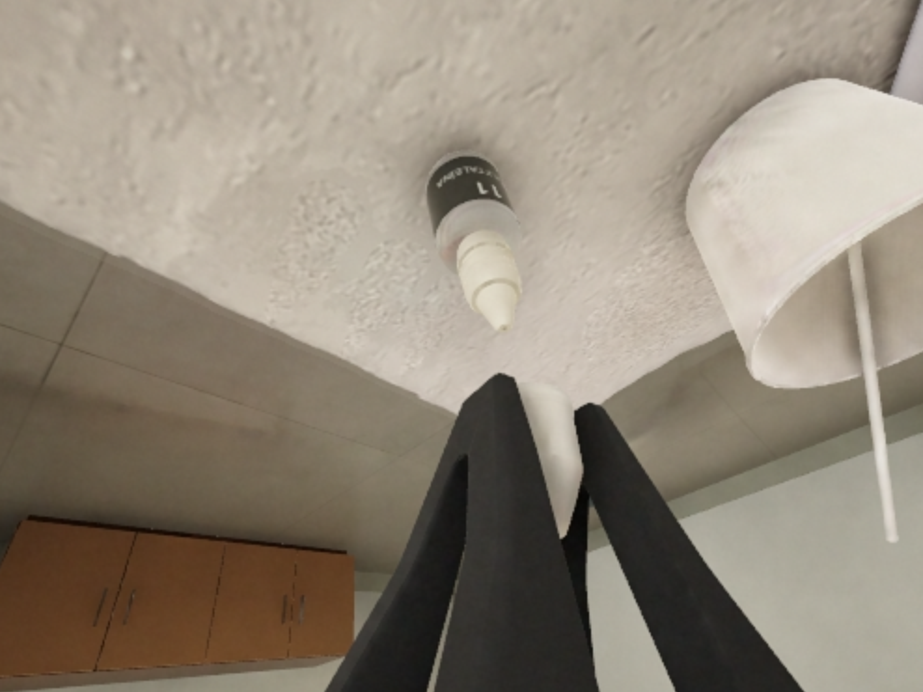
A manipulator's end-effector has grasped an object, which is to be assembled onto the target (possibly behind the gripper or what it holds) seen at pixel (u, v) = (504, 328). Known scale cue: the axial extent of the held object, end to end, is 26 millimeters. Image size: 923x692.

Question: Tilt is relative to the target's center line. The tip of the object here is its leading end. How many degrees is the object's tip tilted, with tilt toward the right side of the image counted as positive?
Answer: 6°

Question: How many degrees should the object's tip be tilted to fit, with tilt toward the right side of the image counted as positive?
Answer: -6°
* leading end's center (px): (523, 409)
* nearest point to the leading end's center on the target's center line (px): (521, 394)
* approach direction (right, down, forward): [-0.15, -0.80, 0.58]
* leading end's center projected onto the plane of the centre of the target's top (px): (507, 344)
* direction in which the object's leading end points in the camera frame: [-0.05, -0.82, 0.56]

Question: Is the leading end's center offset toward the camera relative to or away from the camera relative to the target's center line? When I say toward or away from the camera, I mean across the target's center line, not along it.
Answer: away
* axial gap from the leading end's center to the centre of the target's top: 17.6 mm
